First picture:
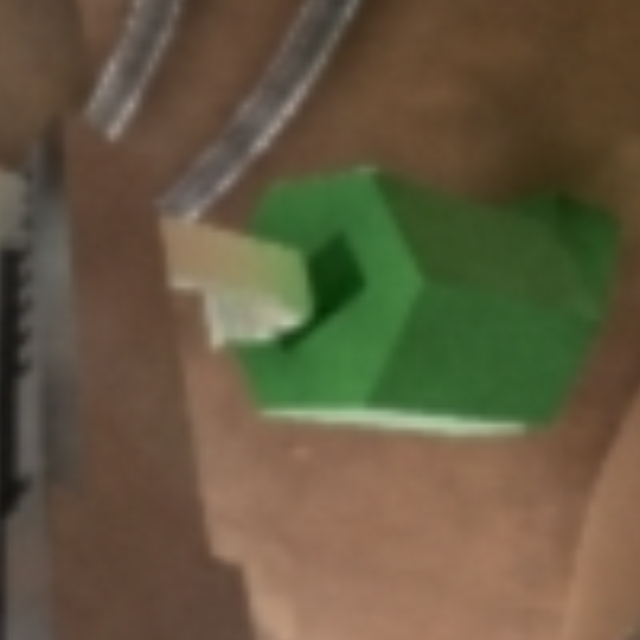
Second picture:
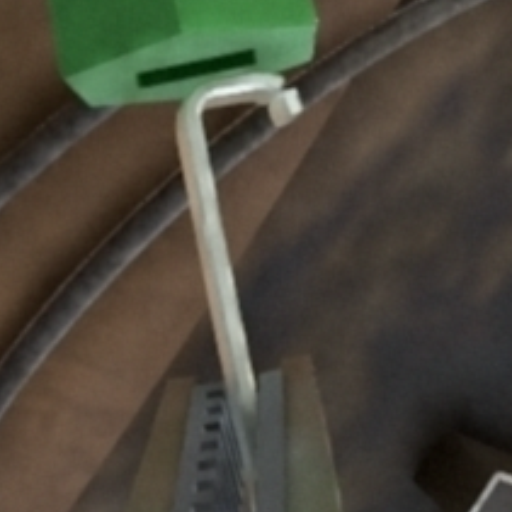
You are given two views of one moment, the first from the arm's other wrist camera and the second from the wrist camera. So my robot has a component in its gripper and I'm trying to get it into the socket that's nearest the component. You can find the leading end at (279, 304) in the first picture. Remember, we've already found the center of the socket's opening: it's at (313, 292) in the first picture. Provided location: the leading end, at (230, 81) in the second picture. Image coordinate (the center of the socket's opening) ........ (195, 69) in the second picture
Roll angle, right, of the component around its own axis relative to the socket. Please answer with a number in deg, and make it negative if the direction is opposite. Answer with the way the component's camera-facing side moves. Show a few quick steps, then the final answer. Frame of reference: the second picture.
Across its leading end, its midline runs from (183, 88) to (275, 73)
Matched to the socket, that would run from (183, 90) to (276, 71)
So it's rolled about 12° right
So: 12
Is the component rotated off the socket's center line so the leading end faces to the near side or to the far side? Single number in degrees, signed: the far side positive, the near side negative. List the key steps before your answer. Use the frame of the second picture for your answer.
If it were straight, the component would be seen about 78° from end-on
It's seen about 78° from end-on
Its tail end leans 78 - 78 = 0°
So: 0
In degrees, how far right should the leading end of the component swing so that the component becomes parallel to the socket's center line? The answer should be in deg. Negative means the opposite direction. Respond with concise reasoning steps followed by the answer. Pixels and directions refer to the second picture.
Leading end at (230, 81)
30 mm back along its center line: (278, 314)
If it were straight, that would be at (279, 314)
The difference has a component of 1.5 px left
At about 8.19 px/mm, that's 1.5 / 8.19 = 0.2 mm
Its tail end leans asin(0.2 / 30) = 0° that way
So: 0
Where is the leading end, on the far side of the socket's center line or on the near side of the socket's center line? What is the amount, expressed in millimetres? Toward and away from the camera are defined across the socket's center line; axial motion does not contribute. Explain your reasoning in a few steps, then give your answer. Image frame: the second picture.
The second picture: leading end at (230, 81), socket at (195, 69)
The first picture: leading end at (279, 304), socket at (313, 292)
Let g be the gap along the axis, d the offset away from the second picture's camera, and s the offset to the right in the second picture
s ≈ 4.1 mm
In the second picture it looks 2.3 mm out along the axis: 0.97 g + 0.23 d = 2.3
In the first picture it looks 2.4 mm across the axis (down is positive): -0.74 d + 0.67 s = 2.4
Solving: g = 2.3 mm, d = 0.5 mm
So: far side, 0.5 mm
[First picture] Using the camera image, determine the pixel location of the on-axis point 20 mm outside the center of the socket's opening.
(207, 269)
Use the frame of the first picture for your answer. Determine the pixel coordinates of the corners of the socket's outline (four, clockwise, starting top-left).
(261, 297), (342, 228), (369, 286), (284, 354)
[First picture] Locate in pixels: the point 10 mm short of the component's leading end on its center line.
(228, 292)
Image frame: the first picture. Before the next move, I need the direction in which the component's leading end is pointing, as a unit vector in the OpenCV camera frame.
[0.70, 0.26, 0.66]
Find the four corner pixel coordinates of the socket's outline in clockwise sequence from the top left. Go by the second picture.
(128, 74), (255, 47), (257, 64), (139, 89)
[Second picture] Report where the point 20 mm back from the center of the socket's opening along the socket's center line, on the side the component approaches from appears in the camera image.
(226, 223)
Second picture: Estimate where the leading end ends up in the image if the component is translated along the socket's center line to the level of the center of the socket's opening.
(226, 63)
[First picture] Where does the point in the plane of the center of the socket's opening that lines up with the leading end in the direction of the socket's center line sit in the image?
(291, 306)
